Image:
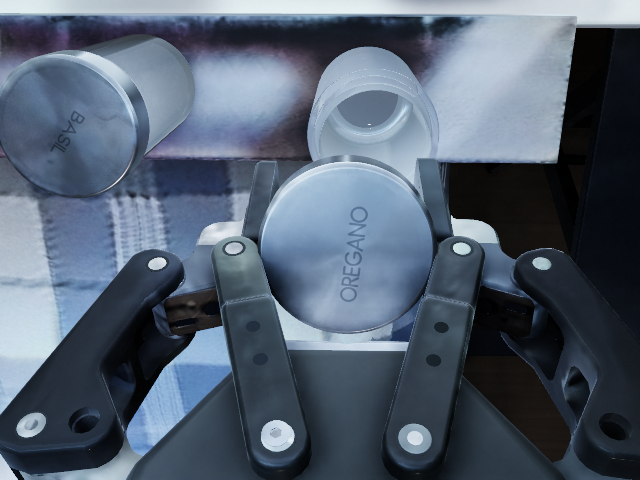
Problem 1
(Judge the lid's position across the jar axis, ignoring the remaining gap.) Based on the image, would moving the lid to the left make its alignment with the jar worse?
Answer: Yes
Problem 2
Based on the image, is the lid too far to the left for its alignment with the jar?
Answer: Yes
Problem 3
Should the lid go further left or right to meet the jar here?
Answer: right
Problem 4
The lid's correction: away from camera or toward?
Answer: Toward the camera.
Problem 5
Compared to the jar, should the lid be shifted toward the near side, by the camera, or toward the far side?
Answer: Toward the near side, 15 mm.
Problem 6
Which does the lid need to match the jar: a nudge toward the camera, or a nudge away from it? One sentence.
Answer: It needs a nudge toward the camera.
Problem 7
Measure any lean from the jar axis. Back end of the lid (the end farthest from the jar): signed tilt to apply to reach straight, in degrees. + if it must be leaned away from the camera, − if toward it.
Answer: 6°
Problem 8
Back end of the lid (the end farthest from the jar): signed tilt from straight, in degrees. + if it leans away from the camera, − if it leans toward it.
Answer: -6°
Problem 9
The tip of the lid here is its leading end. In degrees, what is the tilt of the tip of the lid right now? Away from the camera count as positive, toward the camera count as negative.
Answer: +6°
